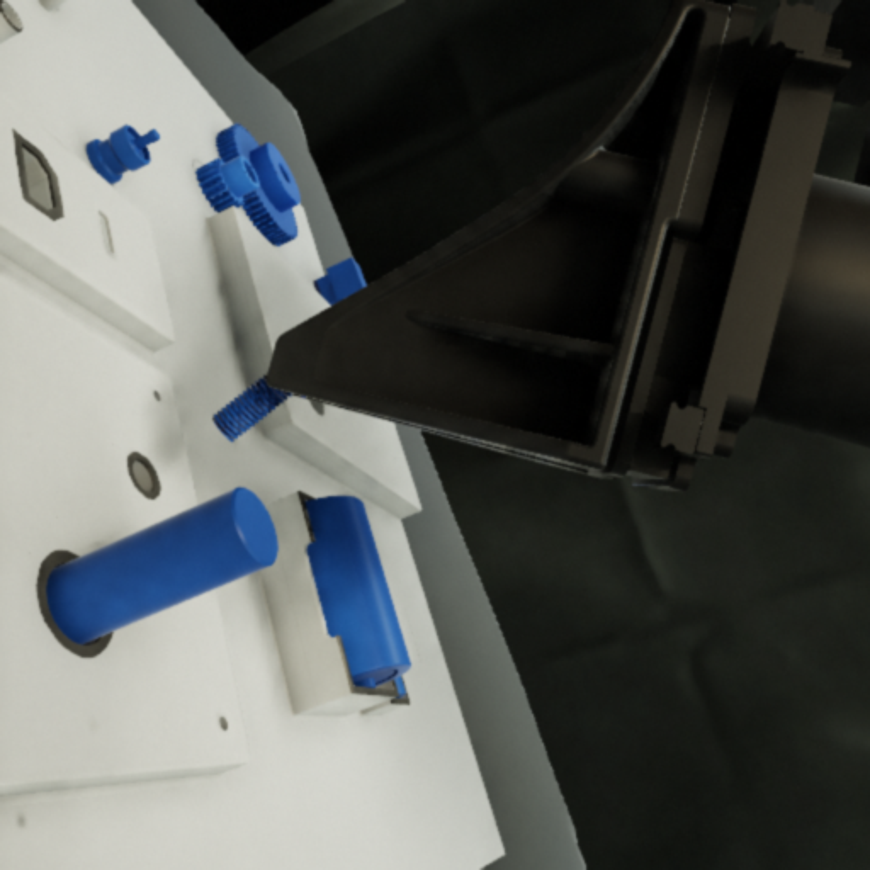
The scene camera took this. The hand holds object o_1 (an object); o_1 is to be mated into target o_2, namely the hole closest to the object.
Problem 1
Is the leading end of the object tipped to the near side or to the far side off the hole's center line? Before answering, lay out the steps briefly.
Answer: If it were straight, the object would be seen about 67° from end-on
It's seen about 79° from end-on
Its rear end leans 79 - 67 = 12° to the far side, so its leading end points to the near side
Final answer: near side
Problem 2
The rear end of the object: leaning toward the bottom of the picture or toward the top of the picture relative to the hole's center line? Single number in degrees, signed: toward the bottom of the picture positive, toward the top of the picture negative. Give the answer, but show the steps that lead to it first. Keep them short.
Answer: Leading end at [222, 428]
10 mm back along its center line: [254, 403]
If it were straight, that would be at [258, 412]
The difference has a component of 9.7 px toward the top of the picture
At about 4.16 px/mm, that's 9.7 / 4.16 = 2.3 mm
Its rear end leans asin(2.3 / 10) = 13° that way, so its leading end points toward the bottom of the picture
Final answer: -13
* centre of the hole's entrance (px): [144, 475]
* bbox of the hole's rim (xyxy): [132, 459, 155, 492]
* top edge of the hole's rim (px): [136, 459]
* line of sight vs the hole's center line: 62 degrees
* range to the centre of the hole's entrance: 22.6 cm
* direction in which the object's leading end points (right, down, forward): [-0.79, 0.62, 0.01]
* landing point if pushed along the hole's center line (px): [140, 466]
